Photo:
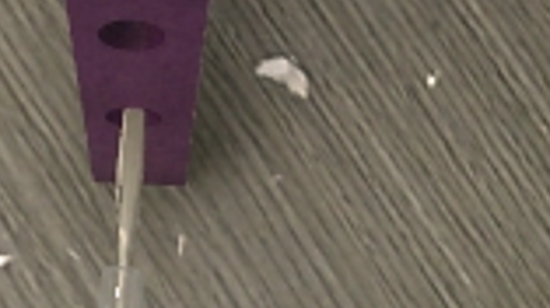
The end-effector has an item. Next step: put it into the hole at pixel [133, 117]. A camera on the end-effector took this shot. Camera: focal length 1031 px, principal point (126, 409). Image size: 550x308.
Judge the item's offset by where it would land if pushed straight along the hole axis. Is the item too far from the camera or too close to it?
Too close to the camera, by 9.8 mm.
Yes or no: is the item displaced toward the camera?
Yes
